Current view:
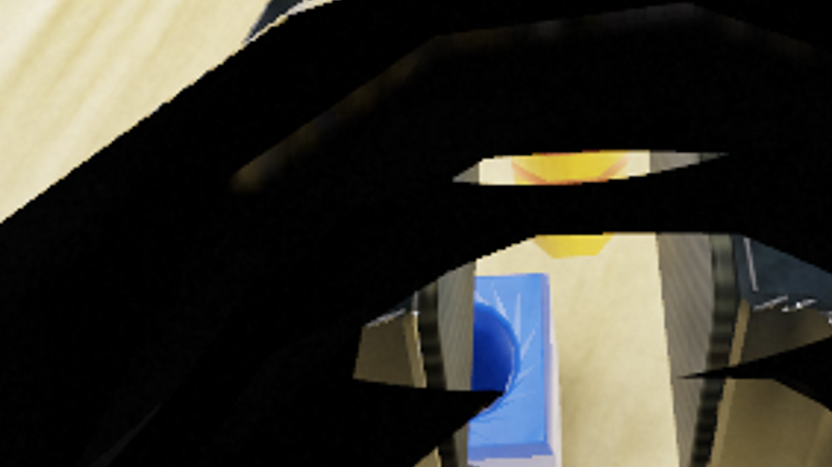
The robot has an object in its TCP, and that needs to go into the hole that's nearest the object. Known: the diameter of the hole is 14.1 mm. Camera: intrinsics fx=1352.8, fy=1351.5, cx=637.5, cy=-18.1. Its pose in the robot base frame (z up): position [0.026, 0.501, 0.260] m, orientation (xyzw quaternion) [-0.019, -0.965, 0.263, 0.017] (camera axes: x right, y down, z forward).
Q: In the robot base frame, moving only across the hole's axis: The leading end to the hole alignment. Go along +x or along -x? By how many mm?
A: +x, 15 mm
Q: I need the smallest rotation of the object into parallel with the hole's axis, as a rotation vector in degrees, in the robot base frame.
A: [-1, 0, 0]
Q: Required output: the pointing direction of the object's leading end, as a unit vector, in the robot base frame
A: [0.00, 0.01, -1.00]
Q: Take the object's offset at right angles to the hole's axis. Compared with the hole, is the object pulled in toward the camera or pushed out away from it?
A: Pushed out
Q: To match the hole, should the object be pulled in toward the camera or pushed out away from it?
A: Pulled in
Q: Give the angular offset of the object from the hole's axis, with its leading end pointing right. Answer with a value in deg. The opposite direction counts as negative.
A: 0
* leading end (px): (571,208)
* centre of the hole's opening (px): (458,359)
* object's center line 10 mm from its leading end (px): (569,172)
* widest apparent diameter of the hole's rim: 120 px
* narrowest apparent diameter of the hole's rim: 111 px
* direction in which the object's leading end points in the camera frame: [-0.03, 0.52, 0.85]
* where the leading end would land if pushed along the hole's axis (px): (576,304)
